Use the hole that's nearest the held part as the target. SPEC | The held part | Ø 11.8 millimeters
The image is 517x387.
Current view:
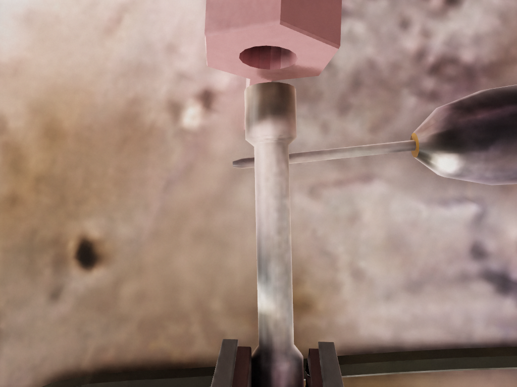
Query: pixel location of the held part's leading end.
(270, 90)
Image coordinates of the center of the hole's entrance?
(268, 58)
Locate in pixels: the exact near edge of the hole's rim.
(268, 45)
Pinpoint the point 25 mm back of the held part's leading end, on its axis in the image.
(272, 197)
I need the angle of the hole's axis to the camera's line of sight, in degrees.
68
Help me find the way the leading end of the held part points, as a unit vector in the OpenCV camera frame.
[-0.02, -1.00, 0.04]
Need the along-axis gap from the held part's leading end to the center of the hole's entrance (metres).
0.0047
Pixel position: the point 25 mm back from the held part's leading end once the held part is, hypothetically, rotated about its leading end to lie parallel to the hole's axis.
(265, 197)
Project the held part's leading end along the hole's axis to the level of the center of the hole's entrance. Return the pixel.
(270, 70)
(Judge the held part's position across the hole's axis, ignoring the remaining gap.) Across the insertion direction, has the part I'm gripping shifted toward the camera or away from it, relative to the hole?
It has shifted away from the camera.
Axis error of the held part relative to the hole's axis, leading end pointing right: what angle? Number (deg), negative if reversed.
-4
